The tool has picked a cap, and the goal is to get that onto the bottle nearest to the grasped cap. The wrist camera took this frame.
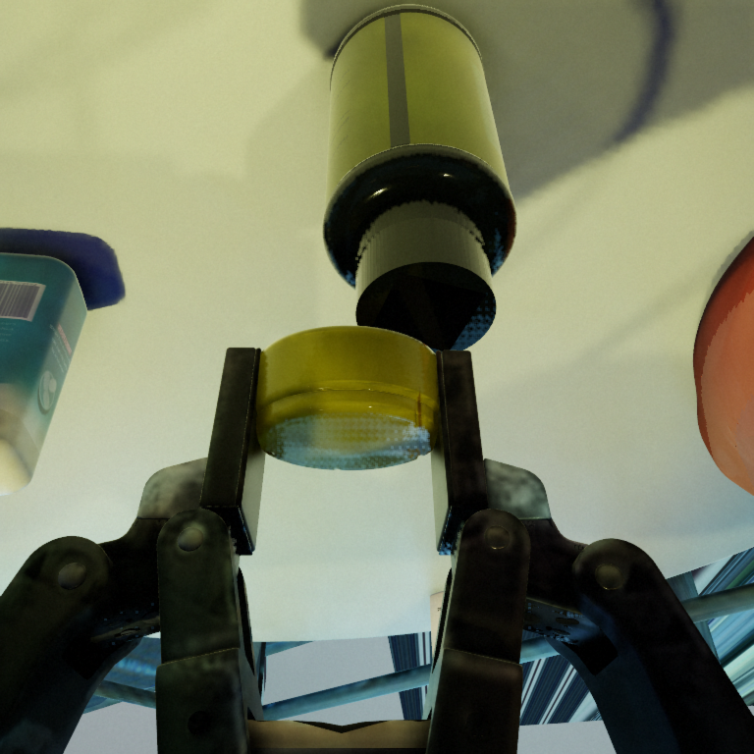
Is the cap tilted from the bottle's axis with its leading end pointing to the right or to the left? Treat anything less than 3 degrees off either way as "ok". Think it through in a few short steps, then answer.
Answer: Leading end at [348, 370]
10 mm back along its center line: [348, 412]
If it were straight, that would be at [347, 407]
The difference has a component of 0.4 px to the left
At about 4.73 px/mm, that's 0.4 / 4.73 = 0.1 mm
Its back end leans asin(0.1 / 10) = 1° that way, so its leading end points to the right
Answer: ok
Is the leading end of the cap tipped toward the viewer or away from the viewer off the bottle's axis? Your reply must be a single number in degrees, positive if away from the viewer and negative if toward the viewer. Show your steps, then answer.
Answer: Leading end at [348, 370]
10 mm back along its center line: [348, 412]
If it were straight, that would be at [347, 407]
The difference has a component of 6.5 px away from the viewer
At about 2.78 px/mm, that's 6.5 / 2.78 = 2.3 mm
Its back end leans asin(2.3 / 10) = 13° that way, so its leading end points toward the viewer
Answer: -13
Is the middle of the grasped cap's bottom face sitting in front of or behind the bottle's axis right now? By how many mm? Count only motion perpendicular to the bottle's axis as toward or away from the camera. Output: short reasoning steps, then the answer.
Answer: Leading end at [348, 370], bottle at [425, 314]
Gap along the axis ≈ 15.3 mm
Pushed straight on, it lands at [349, 318]
Its miss has a component of 1.9 px away from the viewer
Scale that way ≈ 2.98 px/mm
Offset = 1.9 / 2.98 = 0.6 mm
Answer: behind, 0.6 mm
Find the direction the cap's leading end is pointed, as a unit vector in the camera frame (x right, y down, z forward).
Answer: [-0.01, -0.91, 0.42]
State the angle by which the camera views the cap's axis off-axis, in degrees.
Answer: 64 degrees
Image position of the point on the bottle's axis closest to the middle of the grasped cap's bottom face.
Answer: [429, 365]
